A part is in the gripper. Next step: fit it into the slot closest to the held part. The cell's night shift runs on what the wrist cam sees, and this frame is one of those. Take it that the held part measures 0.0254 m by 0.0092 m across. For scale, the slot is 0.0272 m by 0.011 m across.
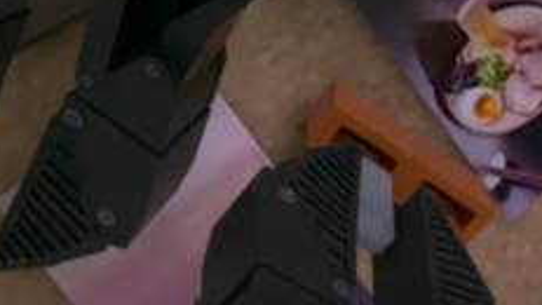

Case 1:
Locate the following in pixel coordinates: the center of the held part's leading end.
[357, 164]
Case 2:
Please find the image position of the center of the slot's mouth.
[362, 154]
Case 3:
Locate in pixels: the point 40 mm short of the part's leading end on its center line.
[359, 228]
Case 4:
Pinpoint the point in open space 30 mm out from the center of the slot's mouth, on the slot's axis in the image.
[364, 189]
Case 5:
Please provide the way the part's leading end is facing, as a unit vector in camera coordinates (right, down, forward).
[-0.07, -0.48, 0.87]
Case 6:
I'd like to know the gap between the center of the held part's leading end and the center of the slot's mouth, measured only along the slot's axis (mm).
9.2 mm
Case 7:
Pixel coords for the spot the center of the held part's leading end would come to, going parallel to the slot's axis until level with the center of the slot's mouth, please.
[357, 153]
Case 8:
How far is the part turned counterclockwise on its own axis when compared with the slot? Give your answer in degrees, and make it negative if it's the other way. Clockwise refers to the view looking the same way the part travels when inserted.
-2
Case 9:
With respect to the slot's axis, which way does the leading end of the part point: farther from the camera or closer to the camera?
Closer
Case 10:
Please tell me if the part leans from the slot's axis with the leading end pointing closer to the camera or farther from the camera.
Closer
